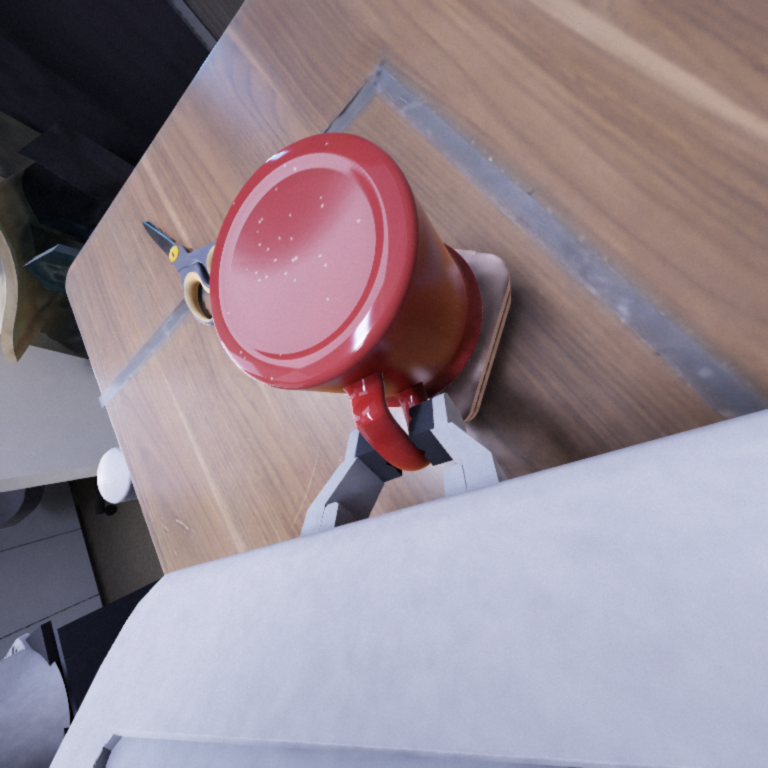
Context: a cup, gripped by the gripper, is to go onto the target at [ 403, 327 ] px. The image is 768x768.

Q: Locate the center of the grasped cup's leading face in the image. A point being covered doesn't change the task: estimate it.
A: (393, 321)

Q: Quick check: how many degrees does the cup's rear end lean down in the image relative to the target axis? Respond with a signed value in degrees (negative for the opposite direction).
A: -0.4

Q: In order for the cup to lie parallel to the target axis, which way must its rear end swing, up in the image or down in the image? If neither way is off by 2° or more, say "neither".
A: neither

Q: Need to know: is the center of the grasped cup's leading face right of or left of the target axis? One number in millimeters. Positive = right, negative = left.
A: 0

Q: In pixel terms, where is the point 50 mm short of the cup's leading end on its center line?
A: (343, 290)

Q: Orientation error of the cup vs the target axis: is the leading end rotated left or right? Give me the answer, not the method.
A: Right

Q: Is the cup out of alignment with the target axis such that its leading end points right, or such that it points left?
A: Right

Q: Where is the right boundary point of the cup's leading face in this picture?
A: (483, 310)

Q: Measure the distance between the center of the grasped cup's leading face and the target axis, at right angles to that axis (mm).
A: 0 mm

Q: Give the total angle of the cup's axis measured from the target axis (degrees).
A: 2.4°
